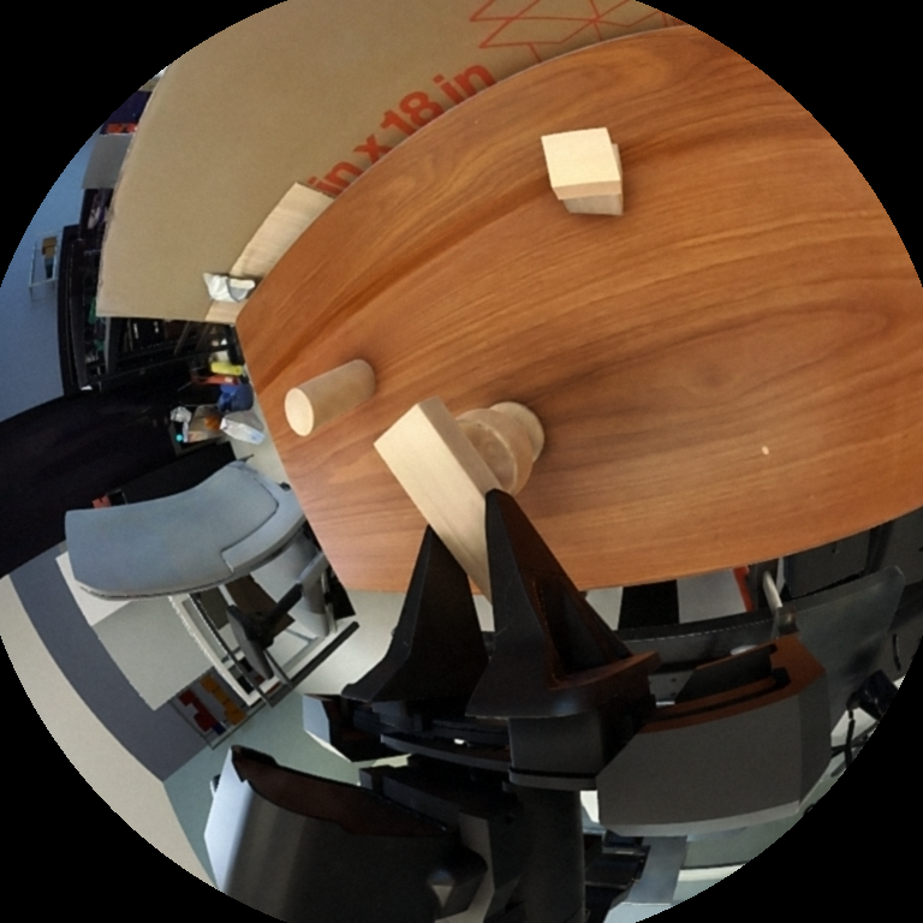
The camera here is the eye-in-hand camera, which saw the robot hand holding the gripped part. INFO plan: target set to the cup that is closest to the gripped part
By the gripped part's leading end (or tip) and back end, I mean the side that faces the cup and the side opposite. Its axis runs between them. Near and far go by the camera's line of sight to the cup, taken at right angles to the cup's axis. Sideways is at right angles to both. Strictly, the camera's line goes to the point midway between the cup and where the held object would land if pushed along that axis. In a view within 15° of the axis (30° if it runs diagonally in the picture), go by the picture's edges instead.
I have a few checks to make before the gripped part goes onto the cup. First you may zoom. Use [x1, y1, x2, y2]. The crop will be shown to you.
[350, 360, 640, 650]
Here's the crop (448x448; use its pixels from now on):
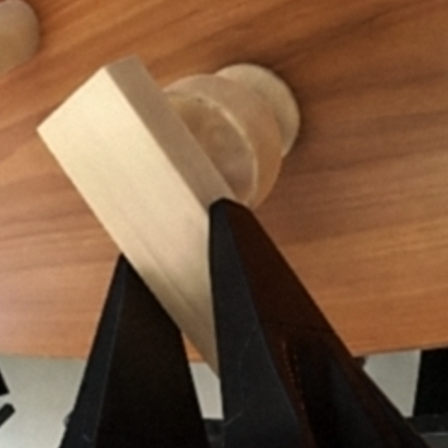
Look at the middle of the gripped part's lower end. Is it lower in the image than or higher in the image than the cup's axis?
lower
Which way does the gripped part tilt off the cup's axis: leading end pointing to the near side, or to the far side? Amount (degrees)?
1 deg to the near side
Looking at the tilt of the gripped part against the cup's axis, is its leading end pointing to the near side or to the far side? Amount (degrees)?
1 deg to the near side
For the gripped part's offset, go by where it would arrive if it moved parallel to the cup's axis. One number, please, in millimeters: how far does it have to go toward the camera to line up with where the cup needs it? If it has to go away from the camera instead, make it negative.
-4.0 mm
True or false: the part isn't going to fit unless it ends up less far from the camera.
False
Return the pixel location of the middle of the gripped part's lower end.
(199, 225)
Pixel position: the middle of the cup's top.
(184, 168)
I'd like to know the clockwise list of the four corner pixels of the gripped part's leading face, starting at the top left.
(69, 112), (136, 52), (333, 337), (249, 363)
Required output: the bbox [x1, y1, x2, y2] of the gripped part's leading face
[69, 52, 333, 363]
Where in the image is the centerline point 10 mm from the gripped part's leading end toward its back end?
(182, 244)
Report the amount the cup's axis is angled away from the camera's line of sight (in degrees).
34
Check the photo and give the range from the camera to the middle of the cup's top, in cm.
15.5 cm
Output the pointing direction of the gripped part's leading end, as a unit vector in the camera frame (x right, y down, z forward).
[0.46, -0.36, 0.81]
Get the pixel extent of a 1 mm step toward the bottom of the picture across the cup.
3.4
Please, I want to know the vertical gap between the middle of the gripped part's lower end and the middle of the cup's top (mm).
18.6
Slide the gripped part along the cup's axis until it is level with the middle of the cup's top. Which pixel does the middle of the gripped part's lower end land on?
(226, 196)
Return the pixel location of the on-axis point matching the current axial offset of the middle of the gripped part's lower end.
(153, 193)
